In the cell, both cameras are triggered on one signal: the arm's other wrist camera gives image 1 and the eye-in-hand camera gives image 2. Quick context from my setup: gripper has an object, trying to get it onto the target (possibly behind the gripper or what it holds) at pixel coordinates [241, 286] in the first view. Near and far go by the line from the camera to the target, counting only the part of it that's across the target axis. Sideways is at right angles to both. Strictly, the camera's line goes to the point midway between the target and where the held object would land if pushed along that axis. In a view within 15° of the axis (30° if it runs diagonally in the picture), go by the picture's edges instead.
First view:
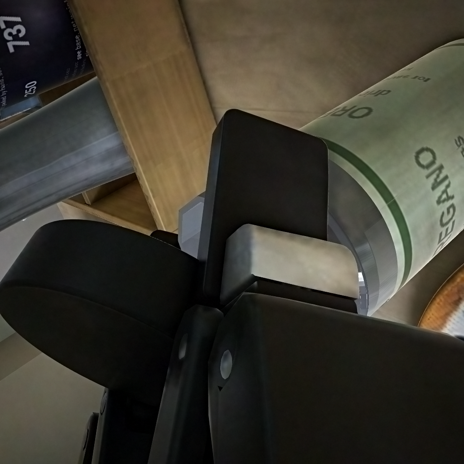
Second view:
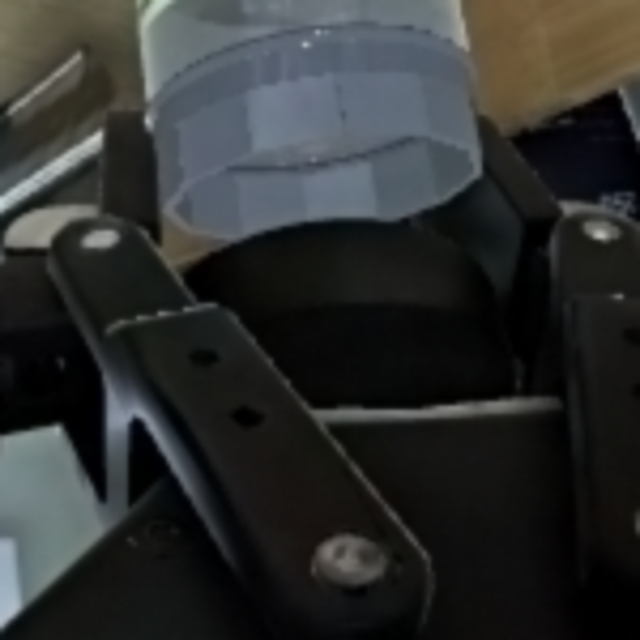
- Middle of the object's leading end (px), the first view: [148, 299]
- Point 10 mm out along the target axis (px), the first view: [207, 312]
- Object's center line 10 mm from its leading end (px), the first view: [125, 343]
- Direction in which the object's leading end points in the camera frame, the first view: [0.34, -0.77, 0.54]
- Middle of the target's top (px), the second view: [325, 193]
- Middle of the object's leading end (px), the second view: [321, 344]
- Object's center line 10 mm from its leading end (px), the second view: [330, 402]
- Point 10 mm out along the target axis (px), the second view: [336, 264]
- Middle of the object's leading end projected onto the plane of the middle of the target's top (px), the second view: [303, 215]
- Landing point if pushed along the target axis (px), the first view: [217, 250]

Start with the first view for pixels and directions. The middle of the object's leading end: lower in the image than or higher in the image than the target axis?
Higher

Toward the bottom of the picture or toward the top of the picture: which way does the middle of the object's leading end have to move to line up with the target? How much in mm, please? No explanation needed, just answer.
Down, 9.4 mm

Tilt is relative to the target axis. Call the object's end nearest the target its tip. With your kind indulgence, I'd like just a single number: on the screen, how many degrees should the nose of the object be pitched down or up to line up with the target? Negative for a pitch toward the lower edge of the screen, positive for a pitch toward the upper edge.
-26.9°

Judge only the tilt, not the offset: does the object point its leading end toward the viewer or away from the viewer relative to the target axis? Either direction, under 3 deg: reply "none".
Away

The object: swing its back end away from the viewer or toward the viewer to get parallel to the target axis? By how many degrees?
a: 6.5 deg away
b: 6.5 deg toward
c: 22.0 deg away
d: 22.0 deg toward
a

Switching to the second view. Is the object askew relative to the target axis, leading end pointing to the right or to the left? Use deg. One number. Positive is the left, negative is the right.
1.9

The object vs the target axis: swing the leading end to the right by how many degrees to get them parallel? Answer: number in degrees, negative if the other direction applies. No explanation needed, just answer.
1.9
